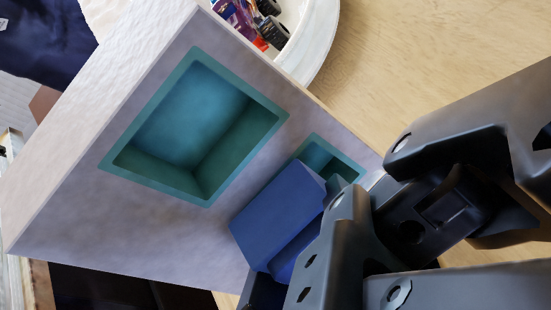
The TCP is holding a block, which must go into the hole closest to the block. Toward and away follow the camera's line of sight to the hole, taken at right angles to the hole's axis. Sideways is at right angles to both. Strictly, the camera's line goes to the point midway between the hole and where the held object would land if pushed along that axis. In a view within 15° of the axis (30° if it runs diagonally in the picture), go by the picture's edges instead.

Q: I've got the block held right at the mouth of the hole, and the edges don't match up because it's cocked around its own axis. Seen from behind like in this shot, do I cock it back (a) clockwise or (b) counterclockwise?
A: b

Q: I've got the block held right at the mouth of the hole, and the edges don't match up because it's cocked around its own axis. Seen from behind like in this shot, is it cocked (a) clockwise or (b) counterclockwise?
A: a

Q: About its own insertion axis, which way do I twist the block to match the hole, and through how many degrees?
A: Counterclockwise, through 4 degrees.

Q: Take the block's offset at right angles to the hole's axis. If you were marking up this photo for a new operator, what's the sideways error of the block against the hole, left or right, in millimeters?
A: Left, 8.1 mm

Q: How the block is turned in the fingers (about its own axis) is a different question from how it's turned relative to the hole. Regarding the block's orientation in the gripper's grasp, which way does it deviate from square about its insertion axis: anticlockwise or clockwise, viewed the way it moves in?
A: Clockwise

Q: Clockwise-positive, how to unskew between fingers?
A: -4°

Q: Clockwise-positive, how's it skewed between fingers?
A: +4°
